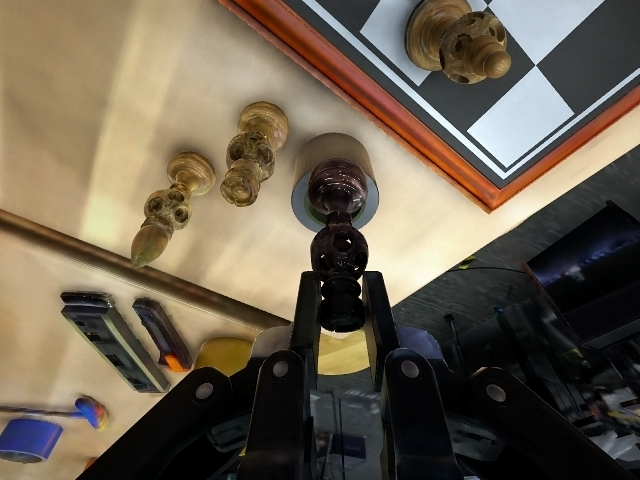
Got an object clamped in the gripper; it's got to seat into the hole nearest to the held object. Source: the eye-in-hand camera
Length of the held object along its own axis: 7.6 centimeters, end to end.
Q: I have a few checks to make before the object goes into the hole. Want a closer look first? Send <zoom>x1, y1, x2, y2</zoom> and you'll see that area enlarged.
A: <zoom>200, 0, 520, 320</zoom>
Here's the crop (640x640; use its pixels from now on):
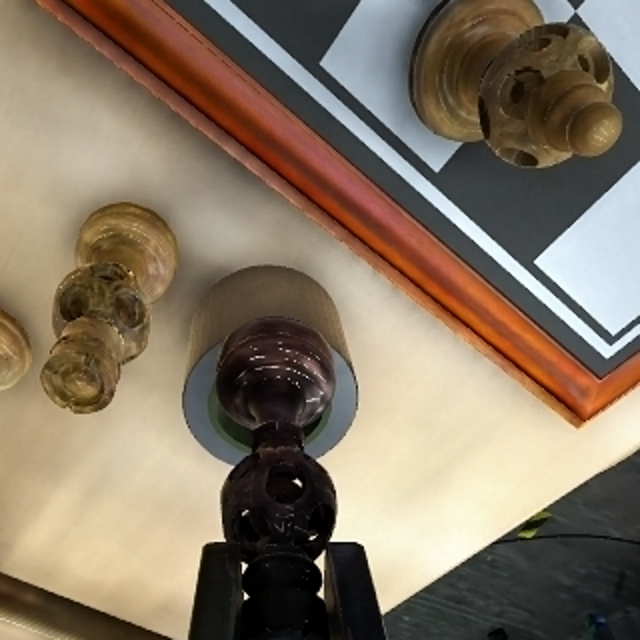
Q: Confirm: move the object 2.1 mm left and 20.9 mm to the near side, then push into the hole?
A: Not yet. That move goes the wrong way. Tilt the object's back end 8° to the near side, pivoting on its leading end. Move the object 2.1 mm left and 20.9 mm to the far side. Then slide it straight in.
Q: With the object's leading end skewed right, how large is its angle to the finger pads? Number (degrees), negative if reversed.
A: -1
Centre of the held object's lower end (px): x=274, y=365
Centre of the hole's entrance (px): x=270, y=407
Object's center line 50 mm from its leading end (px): x=281, y=525
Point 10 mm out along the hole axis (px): x=271, y=427
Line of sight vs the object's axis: 40°
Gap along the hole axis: 11.1 mm
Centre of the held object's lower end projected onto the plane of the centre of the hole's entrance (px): x=272, y=343
